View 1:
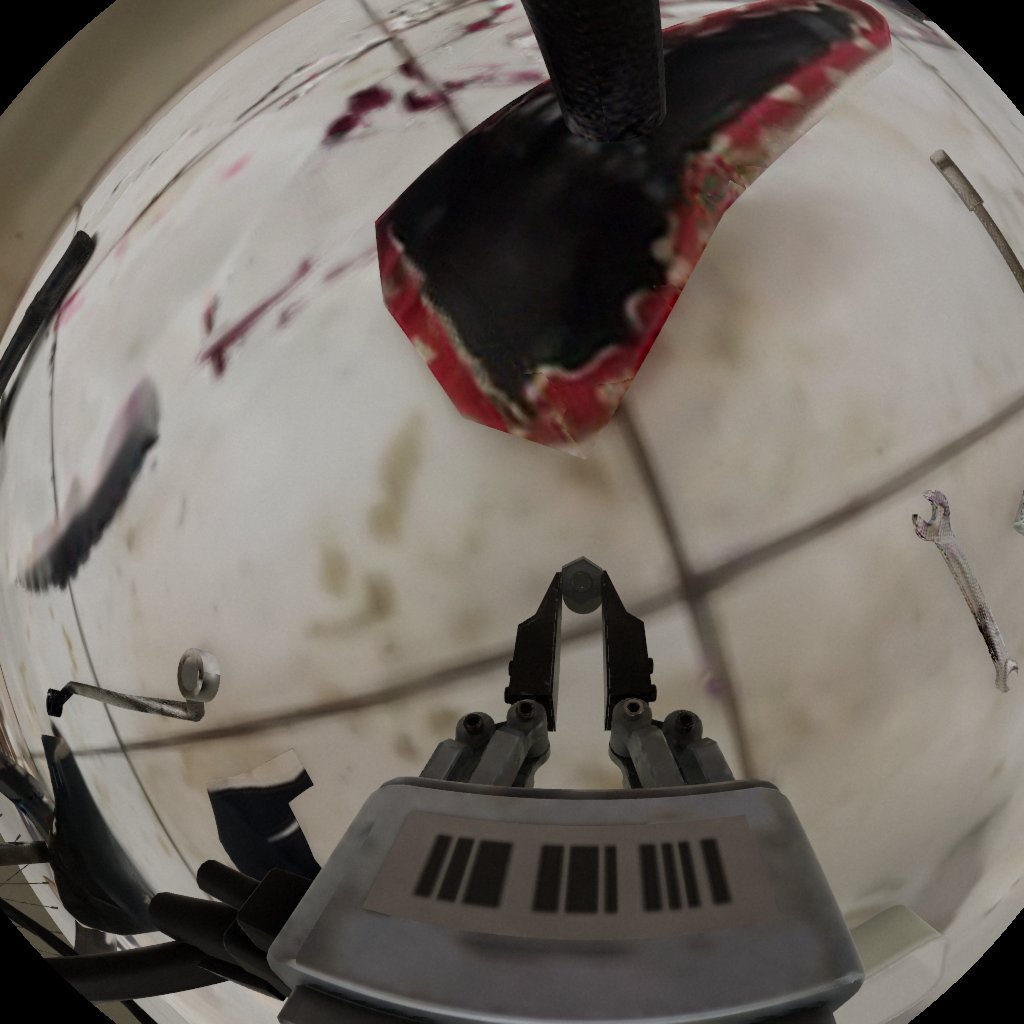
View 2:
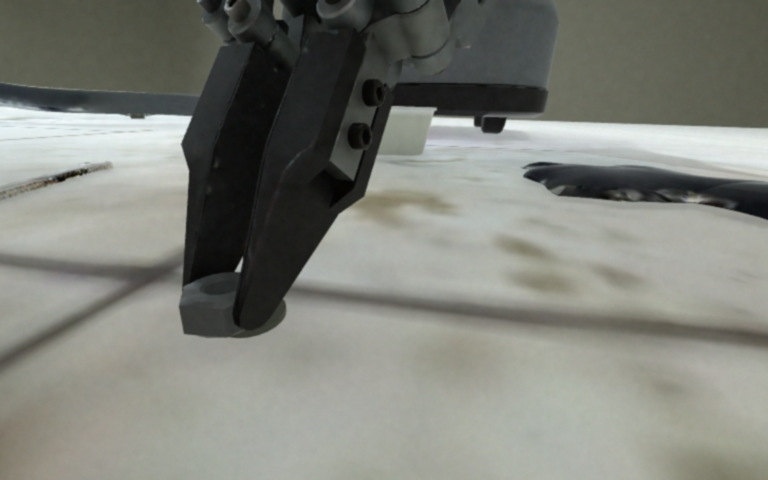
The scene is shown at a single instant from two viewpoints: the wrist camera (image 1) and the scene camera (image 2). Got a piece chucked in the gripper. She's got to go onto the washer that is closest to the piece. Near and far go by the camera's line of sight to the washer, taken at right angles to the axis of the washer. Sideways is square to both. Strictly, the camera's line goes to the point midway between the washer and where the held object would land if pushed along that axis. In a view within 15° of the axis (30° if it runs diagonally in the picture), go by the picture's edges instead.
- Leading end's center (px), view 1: x=581, y=578
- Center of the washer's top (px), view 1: x=583, y=594
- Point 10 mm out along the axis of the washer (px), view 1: x=582, y=598
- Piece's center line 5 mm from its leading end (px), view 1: x=581, y=580
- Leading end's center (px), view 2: x=227, y=318
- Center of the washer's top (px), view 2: x=250, y=308
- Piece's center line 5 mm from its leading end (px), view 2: x=224, y=298
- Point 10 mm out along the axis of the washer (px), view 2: x=244, y=271
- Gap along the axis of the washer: 1.3 mm
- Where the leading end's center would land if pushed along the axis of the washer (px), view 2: x=227, y=323
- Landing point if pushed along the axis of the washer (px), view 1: x=581, y=577
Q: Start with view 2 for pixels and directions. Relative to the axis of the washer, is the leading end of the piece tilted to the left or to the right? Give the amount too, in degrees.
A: 2.4° left
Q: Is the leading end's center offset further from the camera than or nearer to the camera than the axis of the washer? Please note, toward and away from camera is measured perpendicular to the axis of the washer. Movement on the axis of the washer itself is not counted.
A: Nearer
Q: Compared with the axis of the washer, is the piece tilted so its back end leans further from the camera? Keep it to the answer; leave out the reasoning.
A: Yes
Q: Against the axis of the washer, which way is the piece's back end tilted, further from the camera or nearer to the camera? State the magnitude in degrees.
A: 3.3° further
